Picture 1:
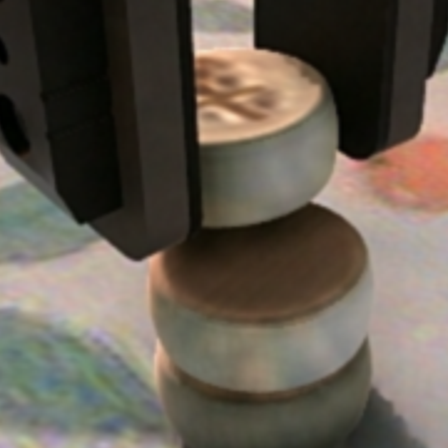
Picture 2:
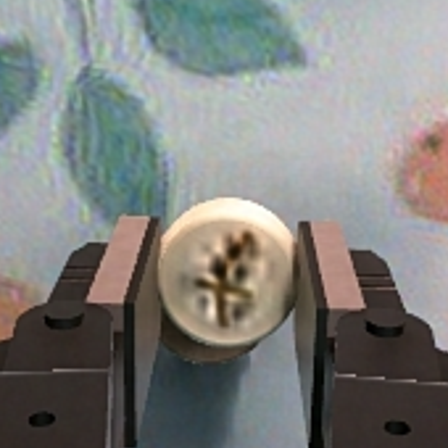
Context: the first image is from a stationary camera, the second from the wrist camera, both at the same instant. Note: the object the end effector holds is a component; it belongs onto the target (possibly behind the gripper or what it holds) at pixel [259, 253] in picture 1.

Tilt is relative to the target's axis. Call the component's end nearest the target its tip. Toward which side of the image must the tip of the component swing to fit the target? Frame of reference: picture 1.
Left

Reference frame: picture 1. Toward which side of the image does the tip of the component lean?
Right

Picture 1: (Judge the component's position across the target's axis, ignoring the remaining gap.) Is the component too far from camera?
Yes

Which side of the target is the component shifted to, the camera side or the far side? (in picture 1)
The far side, 10 mm.

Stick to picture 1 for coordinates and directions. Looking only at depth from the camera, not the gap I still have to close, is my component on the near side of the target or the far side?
It's on the far side.

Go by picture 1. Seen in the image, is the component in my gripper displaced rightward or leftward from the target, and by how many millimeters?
Leftward, 3 mm

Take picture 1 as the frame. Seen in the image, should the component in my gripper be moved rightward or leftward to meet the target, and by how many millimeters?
Rightward, 3 mm

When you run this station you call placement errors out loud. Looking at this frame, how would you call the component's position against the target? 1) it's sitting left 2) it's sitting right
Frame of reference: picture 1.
1

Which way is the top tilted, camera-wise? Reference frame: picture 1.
Away from the camera.

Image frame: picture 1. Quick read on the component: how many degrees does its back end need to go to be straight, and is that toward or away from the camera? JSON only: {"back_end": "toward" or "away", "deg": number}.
{"back_end": "toward", "deg": 4}

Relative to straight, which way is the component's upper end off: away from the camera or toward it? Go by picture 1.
Its upper end is off away from the camera.
